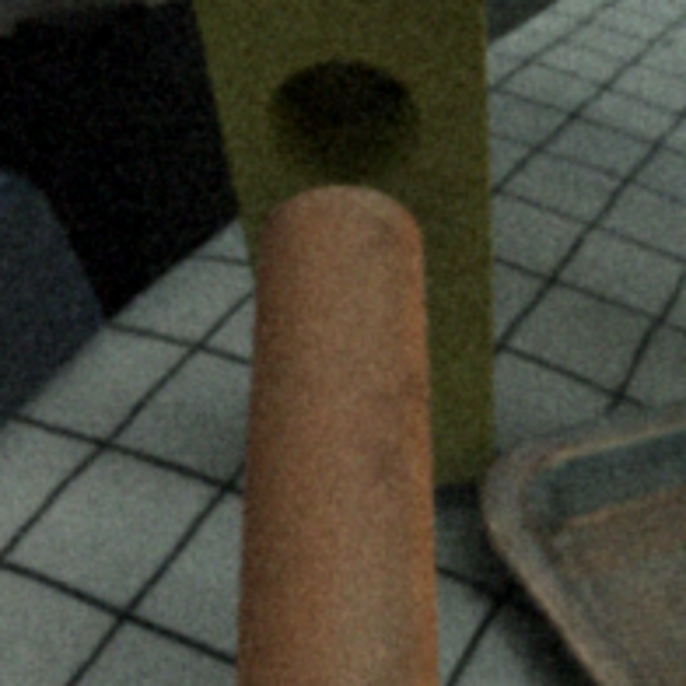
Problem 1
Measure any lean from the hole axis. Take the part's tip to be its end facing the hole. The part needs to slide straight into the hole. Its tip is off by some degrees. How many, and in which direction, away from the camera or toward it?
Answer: 13 degrees, toward the camera.
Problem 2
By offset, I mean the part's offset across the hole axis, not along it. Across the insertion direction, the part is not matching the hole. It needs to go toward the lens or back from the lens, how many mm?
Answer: Toward the lens, 9.0 mm.
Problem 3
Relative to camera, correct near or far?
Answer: Near
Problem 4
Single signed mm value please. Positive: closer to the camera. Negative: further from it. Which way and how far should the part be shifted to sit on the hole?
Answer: 9.0
